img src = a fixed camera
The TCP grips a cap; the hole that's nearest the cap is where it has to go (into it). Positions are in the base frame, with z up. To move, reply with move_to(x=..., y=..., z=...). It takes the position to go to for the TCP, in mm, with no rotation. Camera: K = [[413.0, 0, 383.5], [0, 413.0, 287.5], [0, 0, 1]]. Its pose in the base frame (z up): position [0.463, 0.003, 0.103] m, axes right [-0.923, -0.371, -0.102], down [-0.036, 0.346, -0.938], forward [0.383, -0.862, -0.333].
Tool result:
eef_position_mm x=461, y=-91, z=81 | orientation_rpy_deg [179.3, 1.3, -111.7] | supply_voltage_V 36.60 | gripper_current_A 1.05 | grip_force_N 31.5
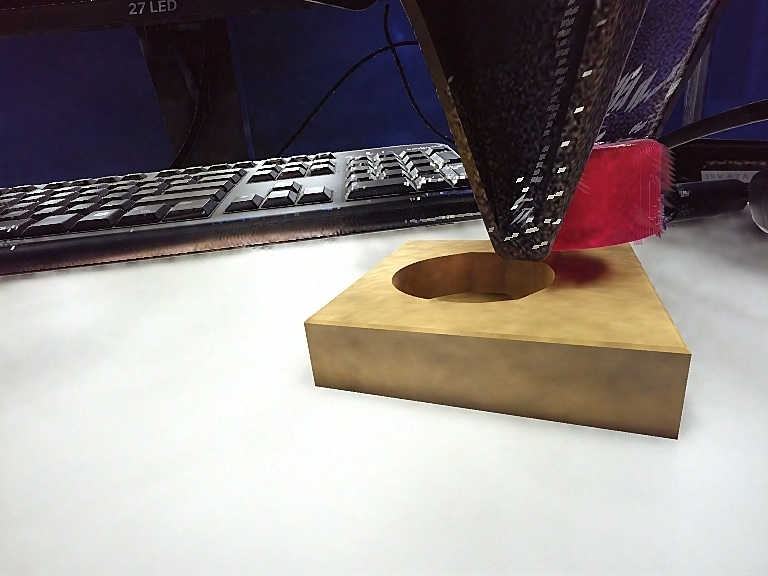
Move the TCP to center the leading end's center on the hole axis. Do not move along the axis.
move_to(x=482, y=-85, z=81)
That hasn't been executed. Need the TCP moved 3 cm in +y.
move_to(x=461, y=-61, z=81)
